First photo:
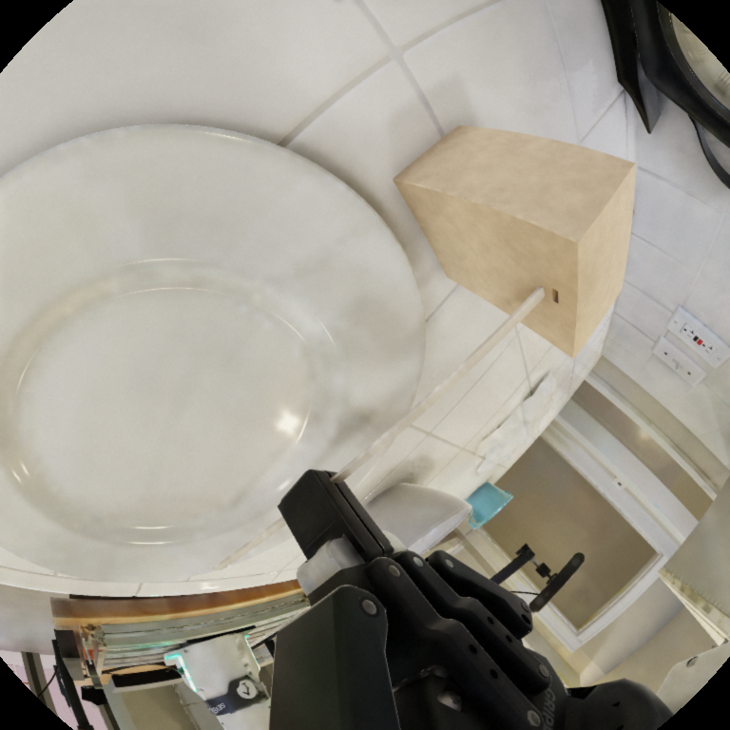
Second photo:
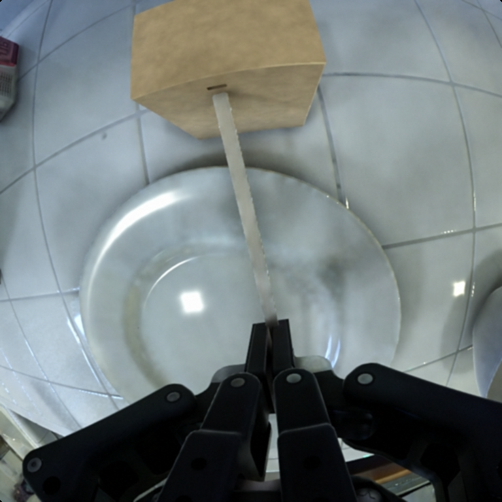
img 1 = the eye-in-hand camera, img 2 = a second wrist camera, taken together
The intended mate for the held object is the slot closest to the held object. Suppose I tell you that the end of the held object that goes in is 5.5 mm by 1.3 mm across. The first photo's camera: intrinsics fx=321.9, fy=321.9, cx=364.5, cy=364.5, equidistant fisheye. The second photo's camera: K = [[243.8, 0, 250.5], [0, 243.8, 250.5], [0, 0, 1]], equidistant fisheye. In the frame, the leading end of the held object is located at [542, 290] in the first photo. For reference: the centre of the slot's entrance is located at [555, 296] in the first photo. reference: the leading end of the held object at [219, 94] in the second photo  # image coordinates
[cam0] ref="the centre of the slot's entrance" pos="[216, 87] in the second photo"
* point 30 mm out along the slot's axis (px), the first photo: [493, 369]
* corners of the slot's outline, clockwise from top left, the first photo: [551, 287], [558, 291], [558, 304], [552, 300]
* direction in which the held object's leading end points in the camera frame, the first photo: [0.70, -0.68, -0.21]
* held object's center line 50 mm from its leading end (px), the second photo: [251, 233]
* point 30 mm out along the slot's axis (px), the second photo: [226, 175]
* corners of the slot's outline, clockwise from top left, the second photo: [206, 87], [226, 83], [227, 86], [208, 90]
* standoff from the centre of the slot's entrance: 0.8 mm
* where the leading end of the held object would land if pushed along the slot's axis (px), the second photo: [219, 92]
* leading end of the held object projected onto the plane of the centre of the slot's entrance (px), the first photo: [543, 289]
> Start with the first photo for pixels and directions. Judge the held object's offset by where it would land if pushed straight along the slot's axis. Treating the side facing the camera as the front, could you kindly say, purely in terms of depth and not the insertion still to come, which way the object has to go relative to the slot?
Toward the front
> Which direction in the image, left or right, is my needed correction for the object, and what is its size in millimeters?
Right, 4.1 mm
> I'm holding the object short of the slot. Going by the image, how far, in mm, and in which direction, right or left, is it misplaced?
4.1 mm, left
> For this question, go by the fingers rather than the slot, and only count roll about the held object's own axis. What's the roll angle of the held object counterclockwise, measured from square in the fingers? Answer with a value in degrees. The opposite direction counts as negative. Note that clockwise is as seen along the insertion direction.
3
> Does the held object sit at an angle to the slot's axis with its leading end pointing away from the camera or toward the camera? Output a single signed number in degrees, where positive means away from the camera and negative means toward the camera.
-7
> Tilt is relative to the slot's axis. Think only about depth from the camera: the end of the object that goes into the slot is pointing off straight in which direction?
Toward the camera
